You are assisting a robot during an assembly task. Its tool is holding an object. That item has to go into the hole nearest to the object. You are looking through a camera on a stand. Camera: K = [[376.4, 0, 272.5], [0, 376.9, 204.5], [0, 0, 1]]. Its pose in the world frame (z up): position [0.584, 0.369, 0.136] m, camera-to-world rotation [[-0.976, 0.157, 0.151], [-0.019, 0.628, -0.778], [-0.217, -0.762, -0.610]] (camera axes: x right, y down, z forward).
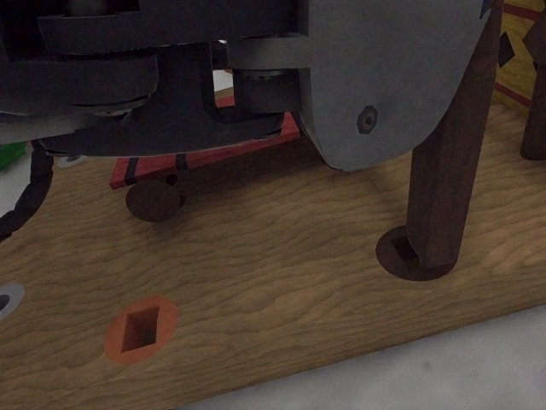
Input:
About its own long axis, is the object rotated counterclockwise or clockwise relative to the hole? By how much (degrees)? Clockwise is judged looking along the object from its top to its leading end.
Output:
1° clockwise
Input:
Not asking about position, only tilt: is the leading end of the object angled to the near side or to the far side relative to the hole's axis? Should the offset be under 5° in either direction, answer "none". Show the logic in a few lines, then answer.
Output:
If it were straight, the object would be seen about 43° from end-on
It's seen about 45° from end-on
Its top leans 45 - 43 = 2° to the far side, so its leading end points to the near side
=> none
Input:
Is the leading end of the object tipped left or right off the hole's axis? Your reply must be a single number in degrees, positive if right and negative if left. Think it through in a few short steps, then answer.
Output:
Leading end at (429, 252)
50 mm back along its center line: (449, 115)
If it were straight, that would be at (436, 118)
The difference has a component of 12.3 px right
At about 4.29 px/mm, that's 12.3 / 4.29 = 2.9 mm
Its top leans asin(2.9 / 50) = 3° that way, so its leading end points left
=> -3
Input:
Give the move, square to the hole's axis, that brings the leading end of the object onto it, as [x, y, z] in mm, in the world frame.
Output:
[2.5, -7.6, 0.0]
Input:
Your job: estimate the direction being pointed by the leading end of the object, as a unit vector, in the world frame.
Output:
[0.06, 0.01, -1.00]
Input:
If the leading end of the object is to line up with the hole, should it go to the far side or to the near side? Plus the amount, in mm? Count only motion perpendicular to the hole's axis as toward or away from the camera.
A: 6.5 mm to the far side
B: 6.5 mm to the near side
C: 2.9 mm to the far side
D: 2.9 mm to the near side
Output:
A
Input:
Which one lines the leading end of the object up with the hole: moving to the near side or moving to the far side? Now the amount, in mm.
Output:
6.5 mm to the far side
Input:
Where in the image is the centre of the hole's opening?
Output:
(415, 250)
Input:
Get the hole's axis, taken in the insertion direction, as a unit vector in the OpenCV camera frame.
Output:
[0.22, 0.76, 0.61]
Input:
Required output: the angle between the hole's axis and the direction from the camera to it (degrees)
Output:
43
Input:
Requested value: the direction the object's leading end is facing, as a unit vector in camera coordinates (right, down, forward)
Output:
[0.15, 0.78, 0.61]
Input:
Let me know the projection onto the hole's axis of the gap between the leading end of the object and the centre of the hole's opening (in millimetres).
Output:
6.8
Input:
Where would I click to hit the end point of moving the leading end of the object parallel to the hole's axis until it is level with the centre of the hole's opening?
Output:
(428, 265)
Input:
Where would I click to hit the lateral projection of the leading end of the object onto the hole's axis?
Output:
(415, 237)
